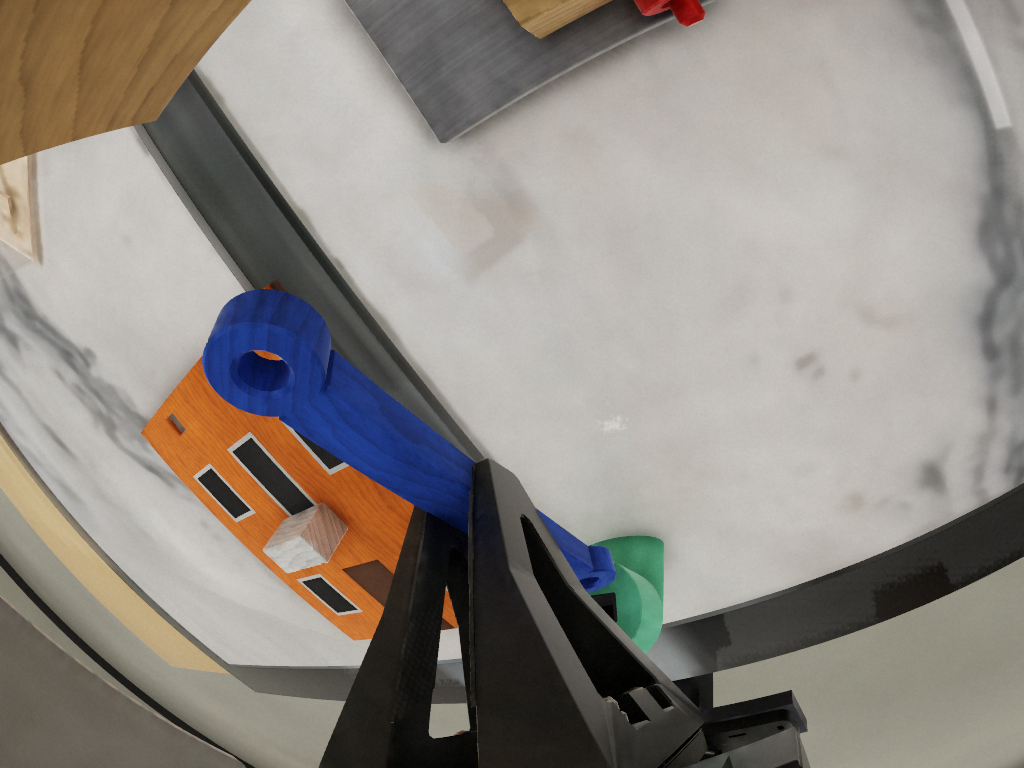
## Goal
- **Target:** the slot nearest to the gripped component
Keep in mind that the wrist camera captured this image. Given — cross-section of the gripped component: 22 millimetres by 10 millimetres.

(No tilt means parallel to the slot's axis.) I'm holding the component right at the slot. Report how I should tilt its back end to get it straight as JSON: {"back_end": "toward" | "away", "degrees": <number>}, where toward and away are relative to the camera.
{"back_end": "toward", "degrees": 3.7}
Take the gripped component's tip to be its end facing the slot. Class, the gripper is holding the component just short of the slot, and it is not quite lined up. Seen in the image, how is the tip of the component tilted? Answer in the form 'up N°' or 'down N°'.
down 4.1°
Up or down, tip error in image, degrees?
Down 4.1°
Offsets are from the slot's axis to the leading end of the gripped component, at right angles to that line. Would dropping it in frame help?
Yes
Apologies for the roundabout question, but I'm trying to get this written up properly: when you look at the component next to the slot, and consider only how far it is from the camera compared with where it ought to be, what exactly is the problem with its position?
It's too close to the camera
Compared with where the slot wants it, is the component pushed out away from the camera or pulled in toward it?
Pulled in
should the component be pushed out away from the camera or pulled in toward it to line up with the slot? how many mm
pushed out away from the camera, 3.3 mm
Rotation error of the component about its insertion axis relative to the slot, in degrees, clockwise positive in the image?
-12.0
